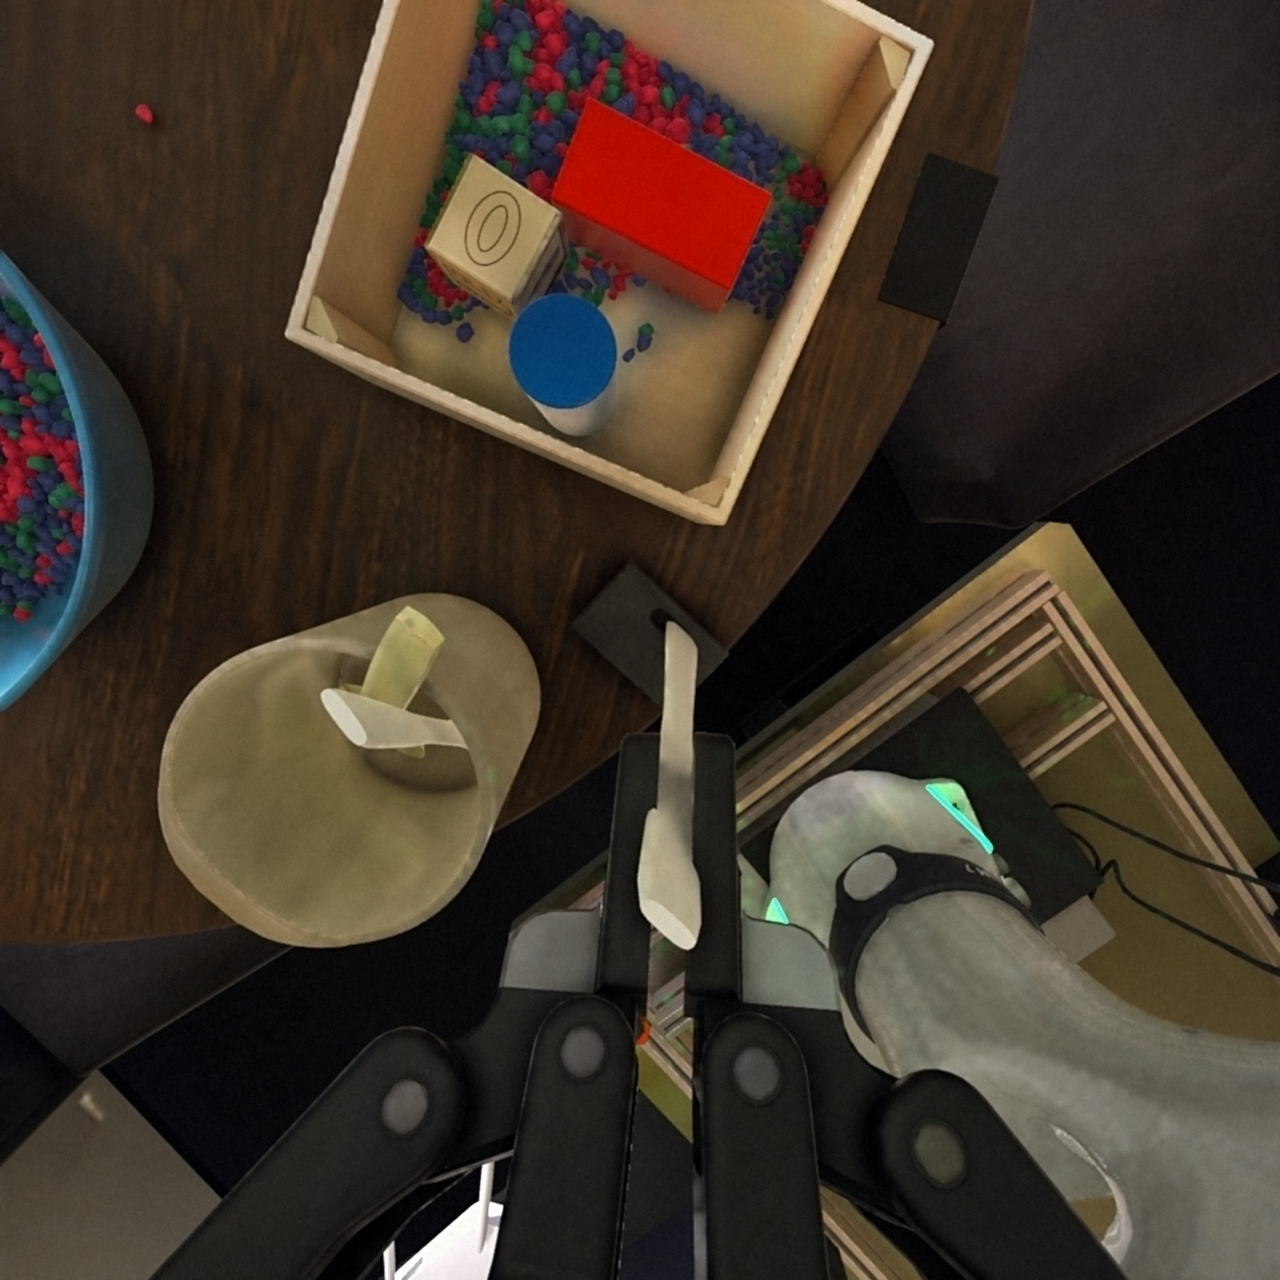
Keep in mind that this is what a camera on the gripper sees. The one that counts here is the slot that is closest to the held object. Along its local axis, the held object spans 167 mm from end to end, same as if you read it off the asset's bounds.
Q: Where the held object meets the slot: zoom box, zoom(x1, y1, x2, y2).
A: zoom(650, 580, 750, 680)
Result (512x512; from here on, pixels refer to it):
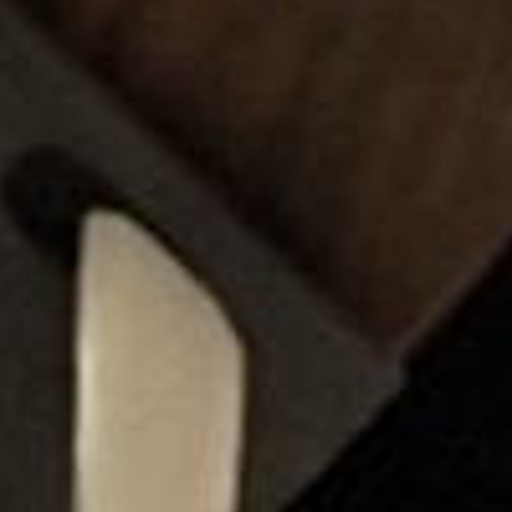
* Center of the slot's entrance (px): x=108, y=254
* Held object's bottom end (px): x=164, y=276
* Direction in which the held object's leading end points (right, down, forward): [0.07, -0.21, 0.97]
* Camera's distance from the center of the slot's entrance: 23.7 cm
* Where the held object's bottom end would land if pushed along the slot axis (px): x=162, y=271

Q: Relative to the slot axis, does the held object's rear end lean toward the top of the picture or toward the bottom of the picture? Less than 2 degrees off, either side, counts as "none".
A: none

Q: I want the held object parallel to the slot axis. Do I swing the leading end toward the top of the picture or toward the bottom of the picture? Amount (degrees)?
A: Down, 1 degree

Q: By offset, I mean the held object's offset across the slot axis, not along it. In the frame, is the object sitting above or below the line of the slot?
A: Below

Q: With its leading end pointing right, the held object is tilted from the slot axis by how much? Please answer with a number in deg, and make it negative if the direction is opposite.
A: +5

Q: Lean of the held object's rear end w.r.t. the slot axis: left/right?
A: Left
